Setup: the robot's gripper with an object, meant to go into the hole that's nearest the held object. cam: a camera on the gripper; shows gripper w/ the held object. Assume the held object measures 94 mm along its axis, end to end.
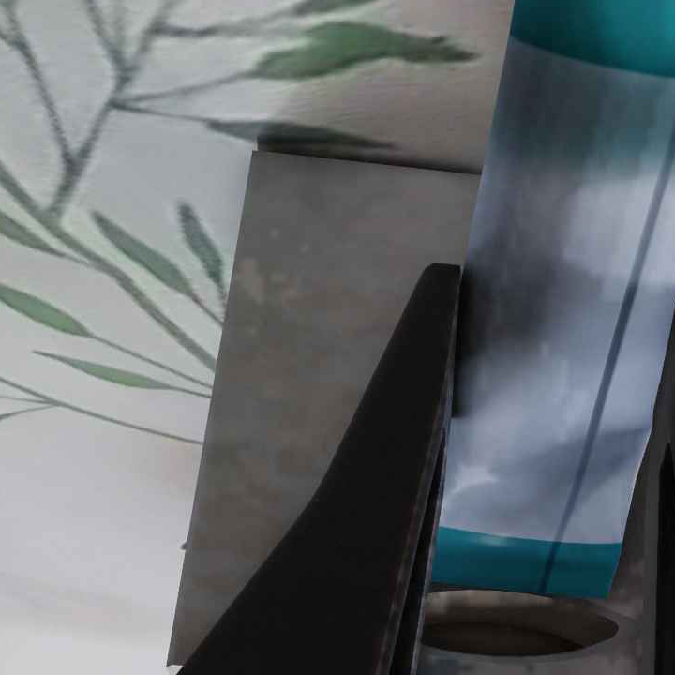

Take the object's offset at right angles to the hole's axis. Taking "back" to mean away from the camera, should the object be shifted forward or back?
forward
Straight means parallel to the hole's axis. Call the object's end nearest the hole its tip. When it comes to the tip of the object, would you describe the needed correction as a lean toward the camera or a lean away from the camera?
Away
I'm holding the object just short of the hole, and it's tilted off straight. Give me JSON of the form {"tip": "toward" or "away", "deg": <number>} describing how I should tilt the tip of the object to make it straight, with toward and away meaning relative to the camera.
{"tip": "away", "deg": 21}
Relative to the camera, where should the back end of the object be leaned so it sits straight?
Toward the camera
